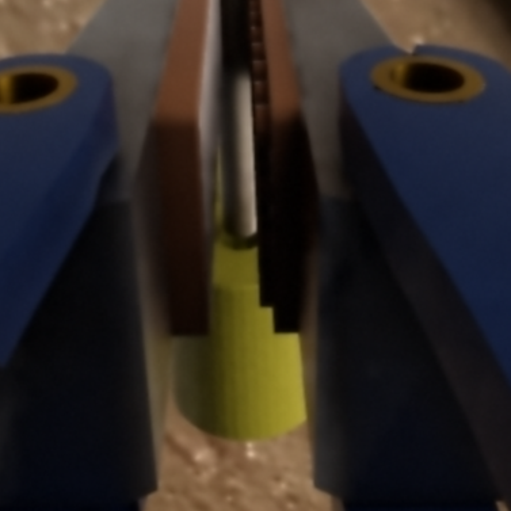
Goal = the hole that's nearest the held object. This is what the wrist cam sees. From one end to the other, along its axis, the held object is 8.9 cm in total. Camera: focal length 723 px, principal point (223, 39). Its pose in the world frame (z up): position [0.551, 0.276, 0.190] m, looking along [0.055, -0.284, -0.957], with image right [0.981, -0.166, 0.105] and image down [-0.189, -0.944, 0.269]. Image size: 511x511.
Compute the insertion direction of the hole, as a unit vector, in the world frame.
[-0.13, -0.99, 0.00]

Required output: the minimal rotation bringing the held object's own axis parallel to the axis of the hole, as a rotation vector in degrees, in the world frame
[-3, 0, 0]

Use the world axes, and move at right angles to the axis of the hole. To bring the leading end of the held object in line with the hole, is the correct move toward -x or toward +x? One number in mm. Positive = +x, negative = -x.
0.1

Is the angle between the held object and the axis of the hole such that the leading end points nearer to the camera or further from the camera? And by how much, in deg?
further, 3.4°

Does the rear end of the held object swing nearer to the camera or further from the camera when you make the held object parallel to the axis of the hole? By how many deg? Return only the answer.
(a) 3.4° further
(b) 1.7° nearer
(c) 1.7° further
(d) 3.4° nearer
a

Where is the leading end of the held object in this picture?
(240, 228)

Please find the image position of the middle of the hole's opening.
(241, 238)

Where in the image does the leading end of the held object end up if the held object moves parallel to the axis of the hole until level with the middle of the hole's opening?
(240, 238)

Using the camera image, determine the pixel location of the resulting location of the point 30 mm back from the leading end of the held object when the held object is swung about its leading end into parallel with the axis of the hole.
(234, 48)

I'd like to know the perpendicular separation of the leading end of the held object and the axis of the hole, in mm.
0.1 mm
